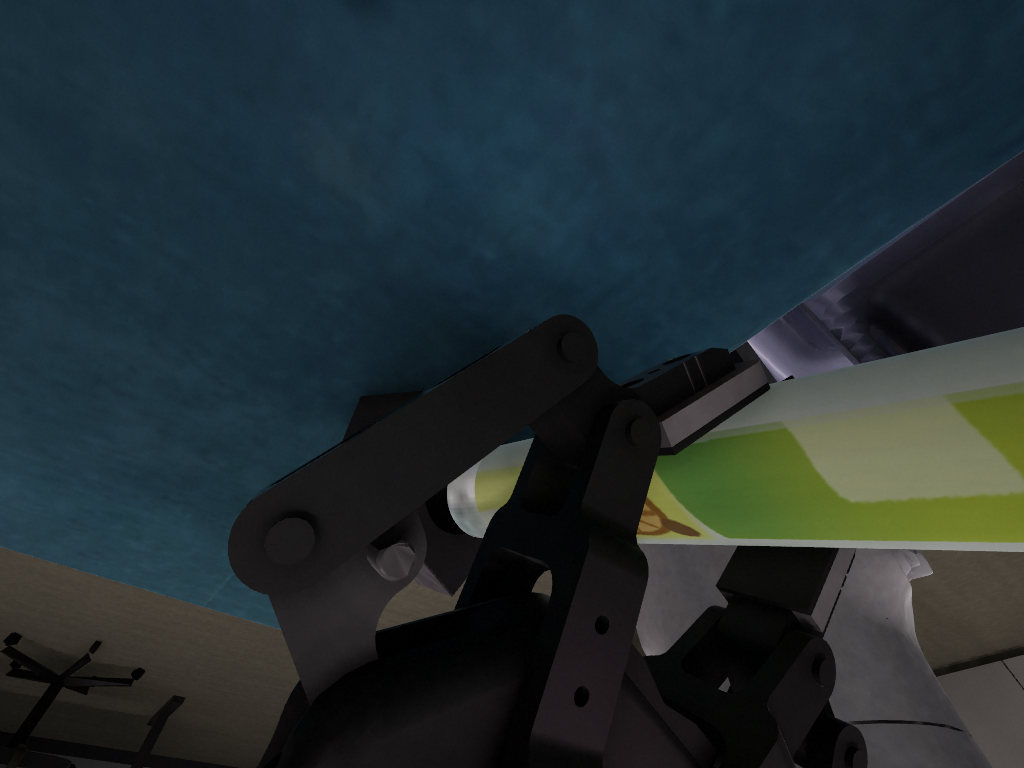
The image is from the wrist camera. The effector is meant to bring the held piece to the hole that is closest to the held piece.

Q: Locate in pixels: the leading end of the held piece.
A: [479, 493]

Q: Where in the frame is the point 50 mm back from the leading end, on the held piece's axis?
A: [564, 485]

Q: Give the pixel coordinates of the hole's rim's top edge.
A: [461, 452]

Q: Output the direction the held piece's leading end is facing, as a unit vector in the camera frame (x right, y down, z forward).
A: [-0.64, 0.24, 0.73]

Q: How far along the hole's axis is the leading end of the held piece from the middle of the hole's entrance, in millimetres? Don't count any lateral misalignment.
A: 17.8 mm

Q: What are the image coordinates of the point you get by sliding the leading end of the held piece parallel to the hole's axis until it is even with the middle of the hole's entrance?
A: [459, 494]

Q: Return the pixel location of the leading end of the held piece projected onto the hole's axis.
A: [481, 492]

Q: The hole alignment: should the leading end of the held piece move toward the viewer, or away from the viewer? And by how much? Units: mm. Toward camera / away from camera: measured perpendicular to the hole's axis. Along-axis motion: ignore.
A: away, 0.9 mm

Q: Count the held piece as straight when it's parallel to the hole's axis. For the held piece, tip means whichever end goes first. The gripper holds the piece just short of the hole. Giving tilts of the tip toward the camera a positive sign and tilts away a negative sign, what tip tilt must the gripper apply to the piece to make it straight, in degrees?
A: -3°

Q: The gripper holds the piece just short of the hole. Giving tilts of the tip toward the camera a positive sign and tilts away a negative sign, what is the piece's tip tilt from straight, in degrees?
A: +3°
